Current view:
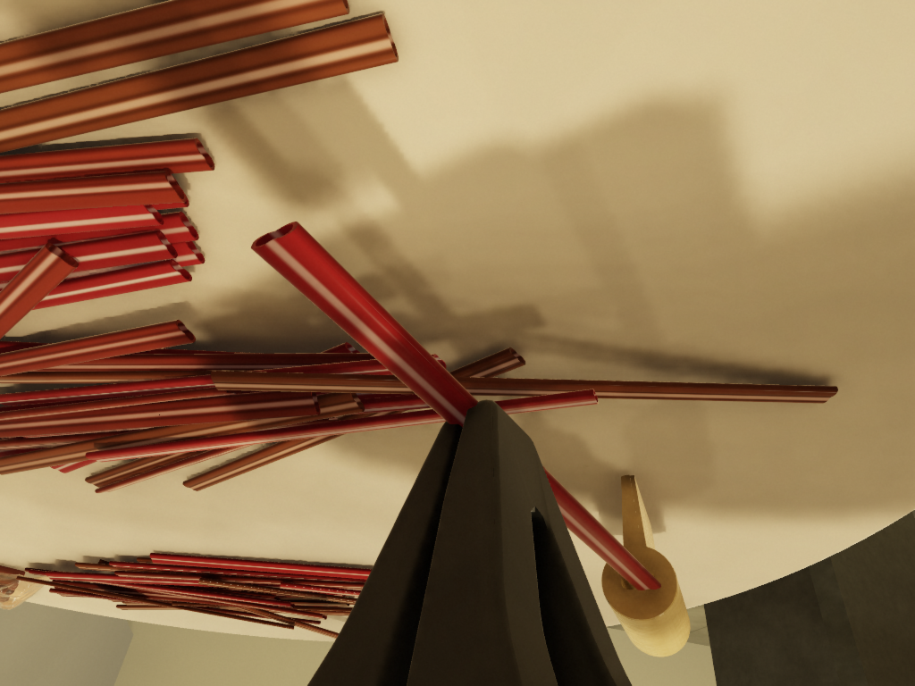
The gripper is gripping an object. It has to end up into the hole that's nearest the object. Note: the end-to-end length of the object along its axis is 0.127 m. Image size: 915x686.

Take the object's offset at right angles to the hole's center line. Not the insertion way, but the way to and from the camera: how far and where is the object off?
3.3 mm too close to the camera
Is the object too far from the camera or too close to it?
Too close to the camera, by 3.3 mm.
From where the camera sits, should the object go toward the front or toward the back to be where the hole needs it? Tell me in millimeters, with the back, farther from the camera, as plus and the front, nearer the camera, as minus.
+3.3 mm
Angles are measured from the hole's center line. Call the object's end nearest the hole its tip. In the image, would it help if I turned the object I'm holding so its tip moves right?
No
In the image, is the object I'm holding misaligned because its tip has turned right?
Yes
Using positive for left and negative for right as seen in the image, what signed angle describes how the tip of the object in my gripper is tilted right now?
-9°
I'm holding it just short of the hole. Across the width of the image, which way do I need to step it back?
To the left.
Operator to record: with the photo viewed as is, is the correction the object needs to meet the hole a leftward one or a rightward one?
Leftward
